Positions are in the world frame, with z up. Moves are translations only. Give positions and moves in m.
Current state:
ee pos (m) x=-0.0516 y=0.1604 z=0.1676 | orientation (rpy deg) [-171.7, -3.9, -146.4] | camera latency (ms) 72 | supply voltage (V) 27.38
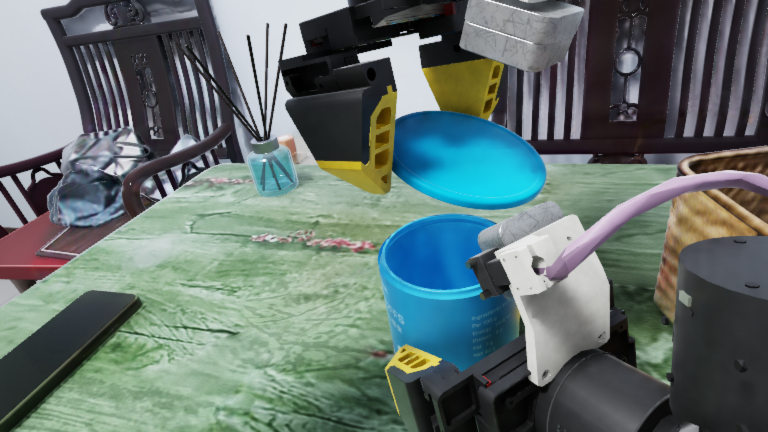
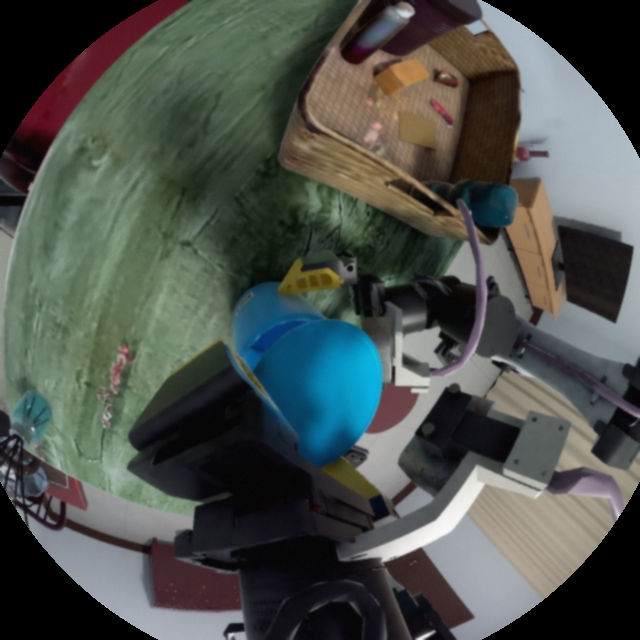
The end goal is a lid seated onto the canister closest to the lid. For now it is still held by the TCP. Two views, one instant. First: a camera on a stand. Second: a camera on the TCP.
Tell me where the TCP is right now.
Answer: x=-0.0516 y=0.1604 z=0.1676
